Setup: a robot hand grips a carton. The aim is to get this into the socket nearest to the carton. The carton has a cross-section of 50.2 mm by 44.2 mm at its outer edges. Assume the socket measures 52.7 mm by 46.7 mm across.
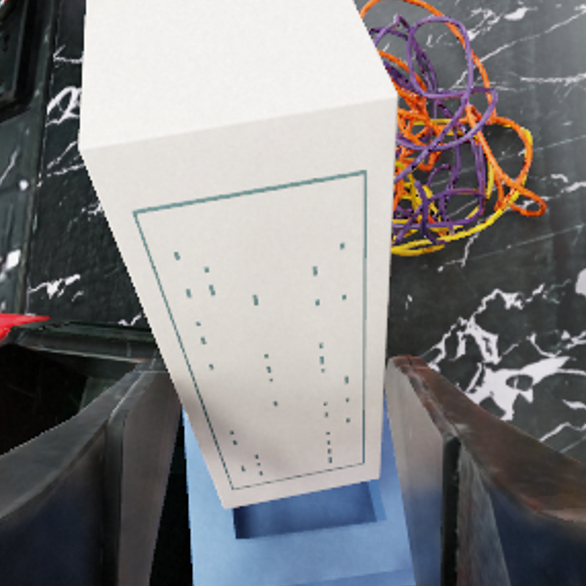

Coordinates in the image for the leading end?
(287, 416)
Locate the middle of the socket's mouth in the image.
(298, 452)
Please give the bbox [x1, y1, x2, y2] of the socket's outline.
[220, 379, 387, 540]
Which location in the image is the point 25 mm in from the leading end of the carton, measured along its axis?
(279, 370)
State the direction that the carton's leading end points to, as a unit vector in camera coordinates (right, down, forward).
[0.07, 0.63, 0.78]
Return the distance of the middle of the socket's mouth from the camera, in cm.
22.3 cm
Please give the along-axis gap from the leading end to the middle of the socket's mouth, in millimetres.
23
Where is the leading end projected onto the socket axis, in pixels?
(304, 416)
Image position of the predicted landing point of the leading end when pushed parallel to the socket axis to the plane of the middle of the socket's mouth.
(283, 453)
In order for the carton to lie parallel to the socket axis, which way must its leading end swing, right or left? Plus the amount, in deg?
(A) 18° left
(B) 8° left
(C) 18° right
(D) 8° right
B
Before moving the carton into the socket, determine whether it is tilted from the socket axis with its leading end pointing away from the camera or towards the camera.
Away
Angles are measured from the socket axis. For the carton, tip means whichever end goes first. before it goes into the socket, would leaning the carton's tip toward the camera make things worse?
no
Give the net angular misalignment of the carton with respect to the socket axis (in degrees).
9
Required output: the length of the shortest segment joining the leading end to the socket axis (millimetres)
5
